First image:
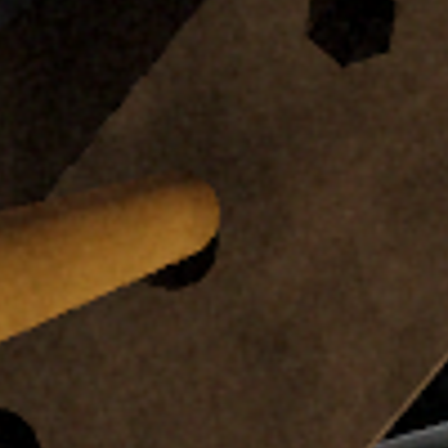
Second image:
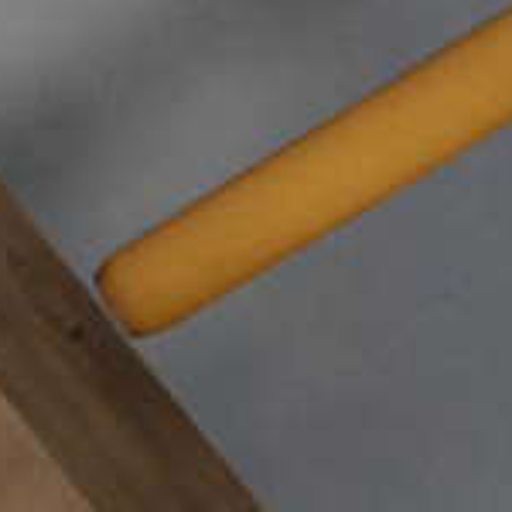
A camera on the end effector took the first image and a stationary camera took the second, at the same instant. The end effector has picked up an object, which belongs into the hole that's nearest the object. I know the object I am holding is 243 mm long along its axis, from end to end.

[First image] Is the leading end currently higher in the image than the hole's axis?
yes
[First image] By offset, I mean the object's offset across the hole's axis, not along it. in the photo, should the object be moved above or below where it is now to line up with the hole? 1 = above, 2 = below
2
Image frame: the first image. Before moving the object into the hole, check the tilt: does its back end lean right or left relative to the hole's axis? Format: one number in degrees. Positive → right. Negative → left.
+1
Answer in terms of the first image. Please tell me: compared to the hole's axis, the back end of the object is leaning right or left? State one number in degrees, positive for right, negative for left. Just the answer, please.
+1
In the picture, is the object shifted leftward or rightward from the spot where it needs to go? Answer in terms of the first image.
It's shifted rightward.
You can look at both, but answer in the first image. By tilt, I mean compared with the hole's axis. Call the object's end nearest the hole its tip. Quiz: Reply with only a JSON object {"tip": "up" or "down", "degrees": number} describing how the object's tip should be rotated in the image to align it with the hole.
{"tip": "up", "degrees": 10}
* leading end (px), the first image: [182, 211]
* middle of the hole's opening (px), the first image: [169, 240]
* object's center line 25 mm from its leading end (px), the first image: [113, 235]
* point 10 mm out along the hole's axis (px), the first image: [141, 273]
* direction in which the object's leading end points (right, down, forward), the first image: [0.16, 0.11, 0.98]
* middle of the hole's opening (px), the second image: [45, 296]
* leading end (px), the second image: [114, 306]
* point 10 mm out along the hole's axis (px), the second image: [153, 204]
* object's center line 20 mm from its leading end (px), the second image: [363, 154]
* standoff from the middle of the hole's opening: 3.2 mm
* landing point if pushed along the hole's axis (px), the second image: [80, 335]
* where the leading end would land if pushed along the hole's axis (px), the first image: [190, 201]
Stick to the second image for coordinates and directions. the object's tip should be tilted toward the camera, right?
no
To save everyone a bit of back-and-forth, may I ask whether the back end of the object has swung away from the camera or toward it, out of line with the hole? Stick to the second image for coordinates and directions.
Away
